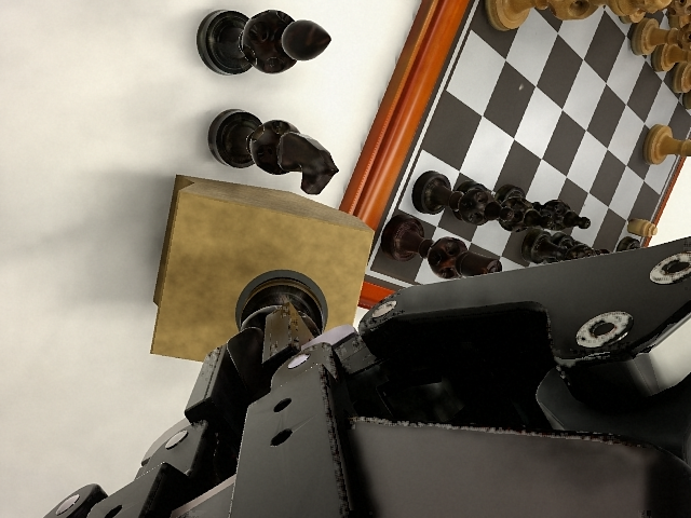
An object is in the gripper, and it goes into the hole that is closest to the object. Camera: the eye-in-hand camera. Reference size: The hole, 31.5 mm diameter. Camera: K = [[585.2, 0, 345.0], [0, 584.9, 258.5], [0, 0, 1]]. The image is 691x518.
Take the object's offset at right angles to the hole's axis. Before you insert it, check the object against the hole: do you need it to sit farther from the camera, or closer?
Farther
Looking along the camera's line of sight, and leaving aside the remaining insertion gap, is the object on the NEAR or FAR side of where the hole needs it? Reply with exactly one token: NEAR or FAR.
NEAR
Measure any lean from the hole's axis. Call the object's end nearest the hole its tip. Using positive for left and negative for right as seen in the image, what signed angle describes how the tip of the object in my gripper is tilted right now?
-3°
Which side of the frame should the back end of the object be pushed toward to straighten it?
Right
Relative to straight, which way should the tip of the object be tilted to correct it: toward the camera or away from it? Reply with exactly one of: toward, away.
toward
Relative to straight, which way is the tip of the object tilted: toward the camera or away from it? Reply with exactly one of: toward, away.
away
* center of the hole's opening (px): [282, 314]
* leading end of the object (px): [282, 319]
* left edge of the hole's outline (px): [243, 316]
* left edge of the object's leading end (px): [240, 322]
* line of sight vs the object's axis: 13°
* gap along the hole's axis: 28.2 mm
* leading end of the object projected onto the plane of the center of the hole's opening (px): [281, 299]
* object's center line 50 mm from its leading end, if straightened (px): [285, 371]
